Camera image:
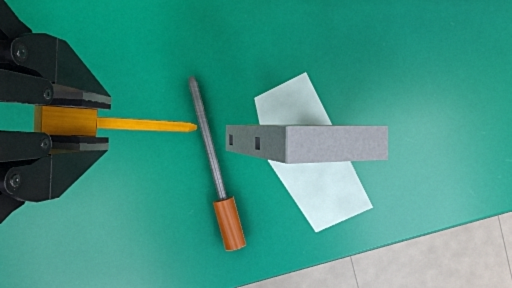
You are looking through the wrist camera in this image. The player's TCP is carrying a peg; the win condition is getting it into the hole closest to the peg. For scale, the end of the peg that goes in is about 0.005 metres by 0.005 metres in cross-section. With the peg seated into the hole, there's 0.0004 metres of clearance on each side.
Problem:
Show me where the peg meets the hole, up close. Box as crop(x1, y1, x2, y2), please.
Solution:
crop(140, 70, 250, 180)
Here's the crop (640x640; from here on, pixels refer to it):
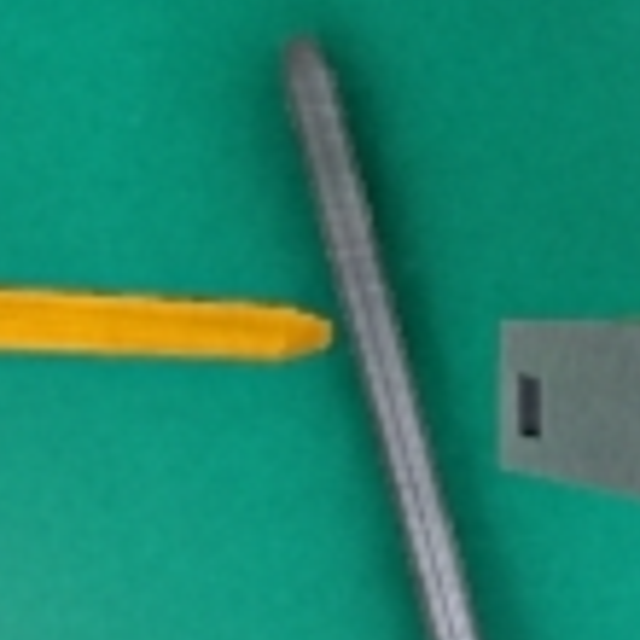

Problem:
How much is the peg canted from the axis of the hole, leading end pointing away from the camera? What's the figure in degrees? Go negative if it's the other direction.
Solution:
20

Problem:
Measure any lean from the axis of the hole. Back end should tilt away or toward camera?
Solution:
away

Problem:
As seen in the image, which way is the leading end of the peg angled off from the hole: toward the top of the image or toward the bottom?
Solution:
bottom

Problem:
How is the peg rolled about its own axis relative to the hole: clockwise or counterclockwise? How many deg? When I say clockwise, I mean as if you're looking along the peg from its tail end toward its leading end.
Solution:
Unclear from this view: somewhere between 11° clockwise and 39° counterclockwise. I'd look again from closer, or from another side.

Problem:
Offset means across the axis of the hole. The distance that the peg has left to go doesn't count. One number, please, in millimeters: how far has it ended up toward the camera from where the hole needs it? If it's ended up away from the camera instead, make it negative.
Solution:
-4.9 mm

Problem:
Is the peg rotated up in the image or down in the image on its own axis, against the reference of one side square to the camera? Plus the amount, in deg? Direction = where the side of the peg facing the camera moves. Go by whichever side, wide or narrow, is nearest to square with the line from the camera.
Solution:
Hard to tell from this view: somewhere between 43° up and 7° down. A closer look or another angle would help.

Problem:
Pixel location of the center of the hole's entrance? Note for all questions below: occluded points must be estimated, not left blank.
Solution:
(529, 406)

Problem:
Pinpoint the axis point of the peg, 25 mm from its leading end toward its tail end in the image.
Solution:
(74, 321)

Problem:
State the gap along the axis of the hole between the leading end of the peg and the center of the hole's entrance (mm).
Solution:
18.1 mm

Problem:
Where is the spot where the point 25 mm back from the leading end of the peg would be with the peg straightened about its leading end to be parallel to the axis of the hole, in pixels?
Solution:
(43, 334)

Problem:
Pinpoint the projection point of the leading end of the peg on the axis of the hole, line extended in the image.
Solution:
(338, 409)

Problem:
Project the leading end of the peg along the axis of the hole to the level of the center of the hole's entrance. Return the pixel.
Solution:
(511, 332)
